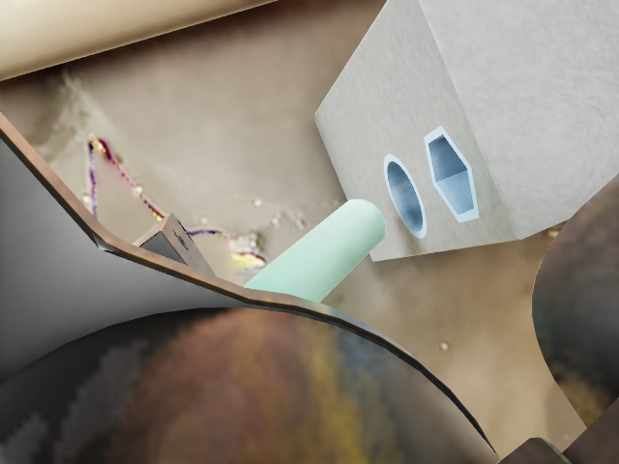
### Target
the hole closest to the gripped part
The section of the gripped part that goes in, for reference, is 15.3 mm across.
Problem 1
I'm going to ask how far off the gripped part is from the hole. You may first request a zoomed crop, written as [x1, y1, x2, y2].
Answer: [150, 60, 450, 360]
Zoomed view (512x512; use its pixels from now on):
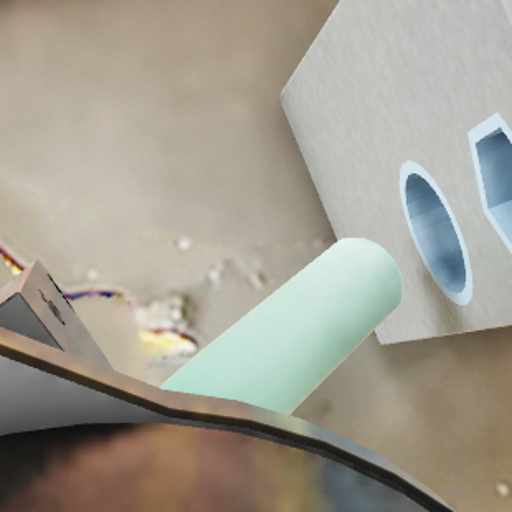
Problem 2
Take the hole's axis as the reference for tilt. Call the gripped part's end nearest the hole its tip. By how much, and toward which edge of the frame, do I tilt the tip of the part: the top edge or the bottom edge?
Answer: 17° toward the bottom edge
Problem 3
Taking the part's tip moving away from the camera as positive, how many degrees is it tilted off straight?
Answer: 15°
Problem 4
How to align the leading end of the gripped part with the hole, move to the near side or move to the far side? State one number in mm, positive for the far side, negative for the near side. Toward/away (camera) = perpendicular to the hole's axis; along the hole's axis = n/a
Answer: -5.7
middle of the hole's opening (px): (434, 233)
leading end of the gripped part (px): (382, 261)
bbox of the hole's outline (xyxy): [405, 172, 466, 293]
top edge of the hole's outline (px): (410, 173)
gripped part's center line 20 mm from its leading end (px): (295, 337)
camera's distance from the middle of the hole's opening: 19.3 cm
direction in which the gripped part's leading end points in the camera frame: [0.70, -0.59, 0.40]
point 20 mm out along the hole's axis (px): (318, 281)
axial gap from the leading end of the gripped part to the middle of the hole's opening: 8.0 mm
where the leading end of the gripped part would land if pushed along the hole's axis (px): (426, 243)
